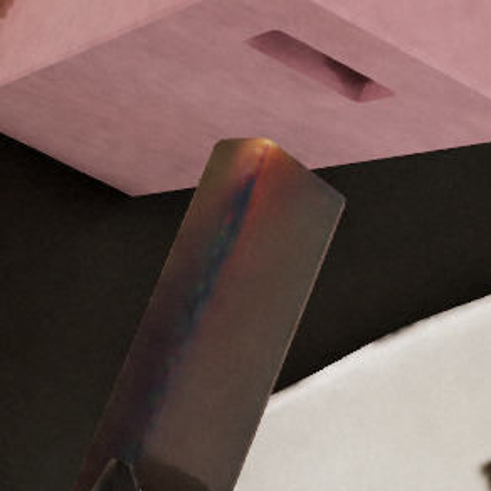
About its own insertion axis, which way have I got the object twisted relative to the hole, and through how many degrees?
Clockwise, through 18 degrees.
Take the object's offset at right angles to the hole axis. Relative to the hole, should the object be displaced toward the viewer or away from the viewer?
Toward the viewer
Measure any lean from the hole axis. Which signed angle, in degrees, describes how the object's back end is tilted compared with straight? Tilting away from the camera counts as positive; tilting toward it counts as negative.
-7°
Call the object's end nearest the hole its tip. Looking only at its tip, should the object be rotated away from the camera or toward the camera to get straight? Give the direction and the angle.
Toward the camera, 7°
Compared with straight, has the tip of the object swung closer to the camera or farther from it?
farther
